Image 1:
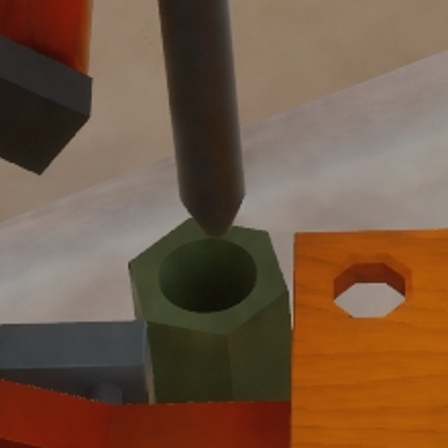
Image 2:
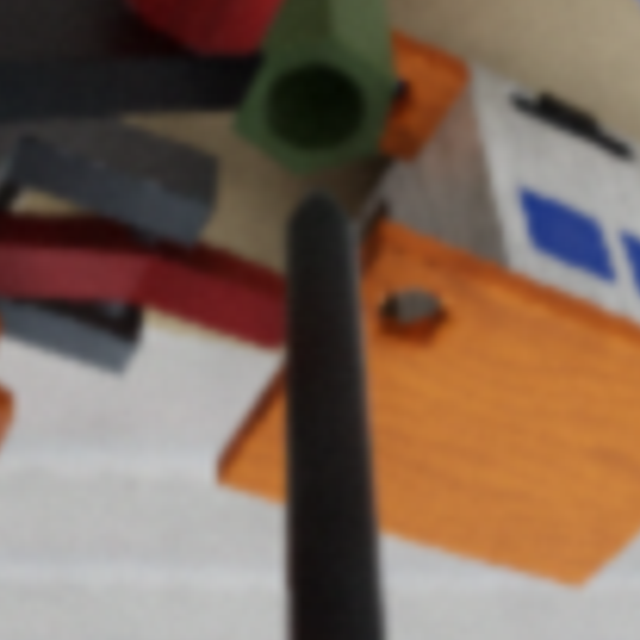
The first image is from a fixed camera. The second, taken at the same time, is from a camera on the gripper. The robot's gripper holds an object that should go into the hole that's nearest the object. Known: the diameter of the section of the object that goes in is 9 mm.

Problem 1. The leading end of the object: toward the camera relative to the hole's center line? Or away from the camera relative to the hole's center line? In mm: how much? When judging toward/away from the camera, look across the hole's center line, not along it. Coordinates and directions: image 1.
Toward, 4 mm

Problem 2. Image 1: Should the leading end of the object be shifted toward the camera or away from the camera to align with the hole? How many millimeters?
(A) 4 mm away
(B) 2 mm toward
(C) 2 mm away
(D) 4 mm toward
A

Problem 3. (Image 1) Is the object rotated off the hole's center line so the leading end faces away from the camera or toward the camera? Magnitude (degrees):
0°

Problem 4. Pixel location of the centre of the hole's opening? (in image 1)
(207, 275)

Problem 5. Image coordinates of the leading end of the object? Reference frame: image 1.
(216, 227)

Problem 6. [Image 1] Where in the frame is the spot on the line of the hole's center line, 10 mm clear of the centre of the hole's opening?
(202, 226)

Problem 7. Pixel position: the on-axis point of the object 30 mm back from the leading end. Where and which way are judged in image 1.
(200, 68)

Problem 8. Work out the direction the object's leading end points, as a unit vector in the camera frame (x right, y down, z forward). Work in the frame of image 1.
[0.07, 0.69, 0.72]

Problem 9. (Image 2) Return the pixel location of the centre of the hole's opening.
(314, 108)

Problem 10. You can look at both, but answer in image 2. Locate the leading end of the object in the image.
(318, 199)

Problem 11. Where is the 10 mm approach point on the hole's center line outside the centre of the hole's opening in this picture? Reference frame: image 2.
(315, 150)

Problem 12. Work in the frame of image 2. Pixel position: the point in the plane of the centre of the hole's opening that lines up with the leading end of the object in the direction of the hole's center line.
(315, 136)

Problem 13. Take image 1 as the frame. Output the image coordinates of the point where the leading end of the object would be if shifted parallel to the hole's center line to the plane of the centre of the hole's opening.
(223, 297)
